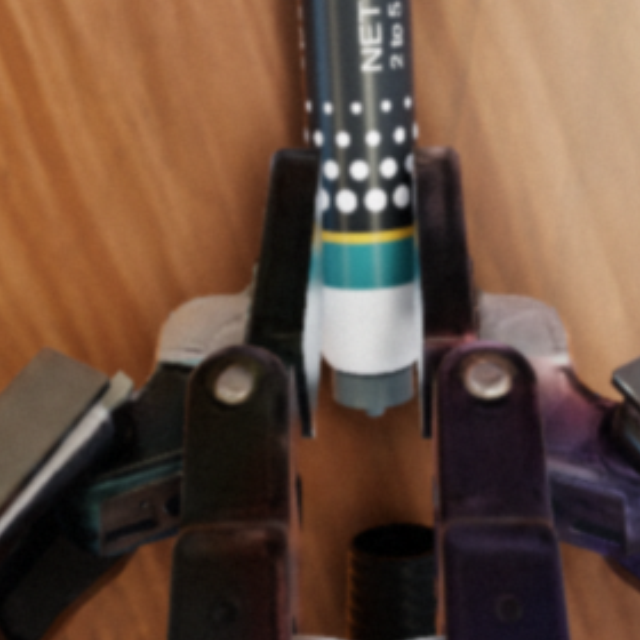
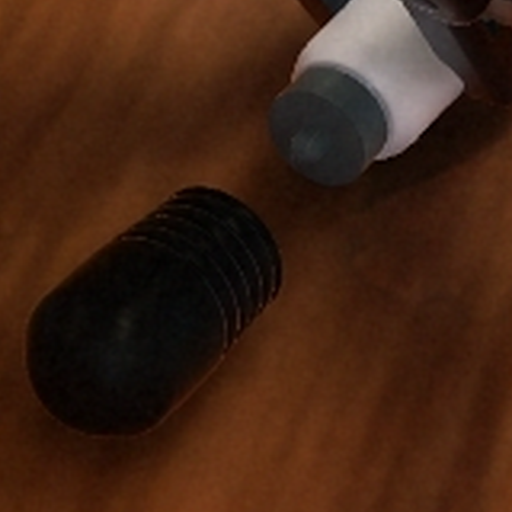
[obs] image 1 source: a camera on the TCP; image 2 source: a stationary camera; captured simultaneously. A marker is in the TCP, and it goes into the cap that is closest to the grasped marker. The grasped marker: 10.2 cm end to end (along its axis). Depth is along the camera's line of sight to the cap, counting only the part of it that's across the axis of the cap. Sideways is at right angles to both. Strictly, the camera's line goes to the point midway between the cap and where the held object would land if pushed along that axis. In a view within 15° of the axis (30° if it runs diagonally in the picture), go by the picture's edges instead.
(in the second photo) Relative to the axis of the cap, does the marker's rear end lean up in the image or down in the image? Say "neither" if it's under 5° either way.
neither
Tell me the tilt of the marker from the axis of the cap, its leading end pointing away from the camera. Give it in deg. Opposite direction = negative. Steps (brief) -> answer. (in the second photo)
Leading end at (298, 157)
20 mm back along its center line: (390, 61)
If it were straight, that would be at (388, 74)
The difference has a component of 11.3 px closer to the camera
At about 6.58 px/mm, that's 11.3 / 6.58 = 1.7 mm
Its rear end leans asin(1.7 / 20) = 5° that way, so its leading end points farther from the camera
So: +5
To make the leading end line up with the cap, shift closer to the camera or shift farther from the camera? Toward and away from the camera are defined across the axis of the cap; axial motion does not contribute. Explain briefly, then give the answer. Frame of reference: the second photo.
The second photo: leading end at (298, 157), cap at (220, 249)
The first photo: leading end at (374, 416), cap at (397, 540)
Let g be the gap along the axis, d the offset away from the second photo's camera, and s the offset downward in the second photo
s ≈ -1.7 mm
In the second photo it looks 13.3 mm out along the axis: 0.73 g - 0.68 d = 13.3
In the first photo it looks 18.8 mm out along the axis: 0.93 g + 0.32 d + 0.19 s = 18.8
Solving: g = 19.9 mm, d = 1.8 mm
So: Closer
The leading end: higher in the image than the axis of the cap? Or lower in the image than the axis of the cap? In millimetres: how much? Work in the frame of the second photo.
1.7 mm higher
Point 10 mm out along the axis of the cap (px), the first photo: (393, 478)
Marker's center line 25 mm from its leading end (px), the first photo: (367, 261)
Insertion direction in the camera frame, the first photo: [0.05, 0.99, 0.09]
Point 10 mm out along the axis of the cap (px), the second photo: (270, 203)
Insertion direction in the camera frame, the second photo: [-0.60, 0.53, -0.60]
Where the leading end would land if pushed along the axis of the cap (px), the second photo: (200, 246)
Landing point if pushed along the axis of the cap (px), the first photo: (381, 539)
